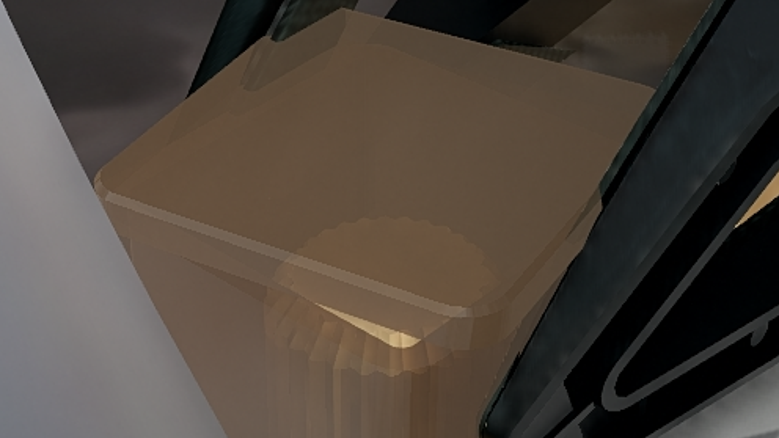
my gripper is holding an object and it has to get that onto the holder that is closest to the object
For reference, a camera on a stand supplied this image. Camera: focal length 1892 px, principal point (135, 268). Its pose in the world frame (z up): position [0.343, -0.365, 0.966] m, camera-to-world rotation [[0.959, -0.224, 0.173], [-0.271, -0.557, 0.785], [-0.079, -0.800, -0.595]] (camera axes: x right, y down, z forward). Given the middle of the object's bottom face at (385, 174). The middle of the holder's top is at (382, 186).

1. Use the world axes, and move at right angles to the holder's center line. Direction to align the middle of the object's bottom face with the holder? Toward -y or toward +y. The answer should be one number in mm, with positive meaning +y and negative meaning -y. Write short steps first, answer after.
Move to the right ≈ -0.3 mm, along [0.93, -0.37, 0.00]
Move further from the camera ≈ 0.7 mm, along [0.37, 0.93, 0.00]
y: -0.3 × -0.37 + 0.7 × 0.93 = 0.8 mm
Final answer: 0.8
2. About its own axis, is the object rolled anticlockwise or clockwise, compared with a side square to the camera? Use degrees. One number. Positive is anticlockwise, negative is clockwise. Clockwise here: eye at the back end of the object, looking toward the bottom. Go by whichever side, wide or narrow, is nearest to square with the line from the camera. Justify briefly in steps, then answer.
Across its bottom, its midline runs from (200, 117) to (593, 237)
Square to the camera, that would run from (164, 173) to (613, 174)
So it's rolled about 29° clockwise
Final answer: -29
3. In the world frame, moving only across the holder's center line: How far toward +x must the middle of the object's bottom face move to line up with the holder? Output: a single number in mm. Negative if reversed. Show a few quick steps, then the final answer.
Move to the right ≈ -0.3 mm, along [0.93, -0.37, 0.00]
Move further from the camera ≈ 0.7 mm, along [0.37, 0.93, 0.00]
x: -0.3 × 0.93 + 0.7 × 0.37 = 0.0 mm
Final answer: 0.0
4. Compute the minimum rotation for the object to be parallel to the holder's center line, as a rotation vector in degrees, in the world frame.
[0, -1, 0]
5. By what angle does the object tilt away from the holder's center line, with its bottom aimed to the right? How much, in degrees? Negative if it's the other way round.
0
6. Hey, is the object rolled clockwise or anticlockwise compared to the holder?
Anticlockwise
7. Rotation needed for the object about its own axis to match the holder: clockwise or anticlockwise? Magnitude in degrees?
Clockwise, 12°
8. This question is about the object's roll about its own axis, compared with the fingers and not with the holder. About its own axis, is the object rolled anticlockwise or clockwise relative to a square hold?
Anticlockwise
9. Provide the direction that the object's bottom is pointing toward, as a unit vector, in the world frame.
[-0.01, 0.00, -1.00]
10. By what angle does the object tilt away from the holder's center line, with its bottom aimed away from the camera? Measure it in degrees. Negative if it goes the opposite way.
0
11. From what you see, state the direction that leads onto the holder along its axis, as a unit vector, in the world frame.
[0.00, 0.00, -1.00]
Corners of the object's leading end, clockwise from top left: (77, 220), (306, 28), (683, 129), (488, 364)
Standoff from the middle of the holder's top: 1.8 mm
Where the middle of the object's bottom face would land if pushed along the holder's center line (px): (385, 190)
